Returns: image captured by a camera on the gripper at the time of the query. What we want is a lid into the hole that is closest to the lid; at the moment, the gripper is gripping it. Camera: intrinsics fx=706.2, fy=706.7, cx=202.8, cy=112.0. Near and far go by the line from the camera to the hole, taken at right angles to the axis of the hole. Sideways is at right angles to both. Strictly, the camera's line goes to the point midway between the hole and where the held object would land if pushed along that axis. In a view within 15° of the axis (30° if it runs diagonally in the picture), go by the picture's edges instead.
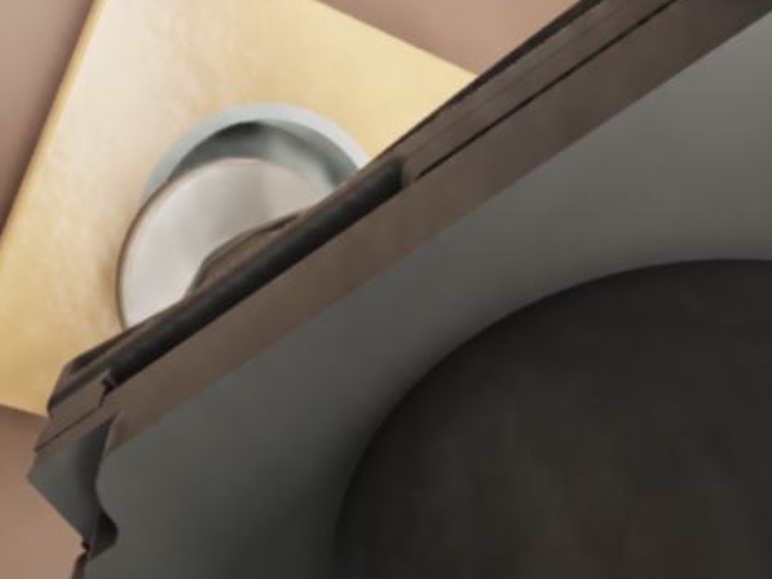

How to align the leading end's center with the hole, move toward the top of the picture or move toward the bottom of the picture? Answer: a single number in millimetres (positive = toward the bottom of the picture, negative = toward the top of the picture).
-11.9

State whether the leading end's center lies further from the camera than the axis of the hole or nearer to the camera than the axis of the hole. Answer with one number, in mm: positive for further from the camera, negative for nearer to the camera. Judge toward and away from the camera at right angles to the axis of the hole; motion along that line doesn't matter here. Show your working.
Leading end at [237, 279], hole at [270, 241]
Gap along the axis ≈ 4.4 mm
Pushed straight in, it lands at [231, 277]
Its miss has a component of 25.6 px nearer to the camera
Scale that way ≈ 3.62 px/mm
Offset = 25.6 / 3.62 = 7.1 mm
Final answer: -7.1

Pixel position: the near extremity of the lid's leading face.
[123, 239]

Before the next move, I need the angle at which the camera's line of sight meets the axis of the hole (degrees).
23°

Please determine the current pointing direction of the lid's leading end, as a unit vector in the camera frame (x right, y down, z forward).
[-0.28, 0.05, 0.96]

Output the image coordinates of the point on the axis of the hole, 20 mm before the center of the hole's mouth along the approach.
[302, 250]

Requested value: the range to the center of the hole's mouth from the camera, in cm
18.9 cm
